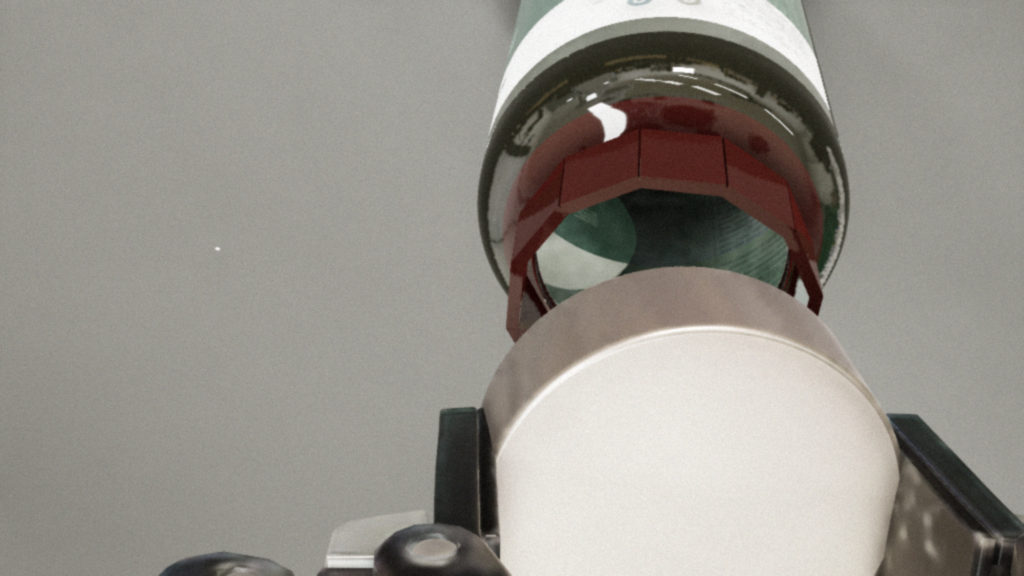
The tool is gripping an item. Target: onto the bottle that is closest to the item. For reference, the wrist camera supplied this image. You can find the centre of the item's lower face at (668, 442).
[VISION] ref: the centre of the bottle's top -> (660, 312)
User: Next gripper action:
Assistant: Swing the item's rear end 8.8 degrees left and 9.5 degrees away from the camera, pivoting on its leading end. Shift the item 0.9 mm left and 6.1 mm towards the camera. Then push it straight on.
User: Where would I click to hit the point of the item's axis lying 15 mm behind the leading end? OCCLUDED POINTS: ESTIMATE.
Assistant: (687, 504)
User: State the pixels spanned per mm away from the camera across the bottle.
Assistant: 5.3
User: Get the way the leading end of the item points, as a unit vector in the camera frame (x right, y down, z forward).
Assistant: [-0.04, -0.42, 0.90]
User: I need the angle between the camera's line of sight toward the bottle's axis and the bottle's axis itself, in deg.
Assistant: 36.2 degrees
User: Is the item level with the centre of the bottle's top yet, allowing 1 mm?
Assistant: no
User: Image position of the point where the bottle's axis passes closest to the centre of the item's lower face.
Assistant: (661, 408)
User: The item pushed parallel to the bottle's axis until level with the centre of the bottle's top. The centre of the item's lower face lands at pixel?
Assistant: (667, 344)
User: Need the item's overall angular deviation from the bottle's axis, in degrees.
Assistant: 12.9 degrees
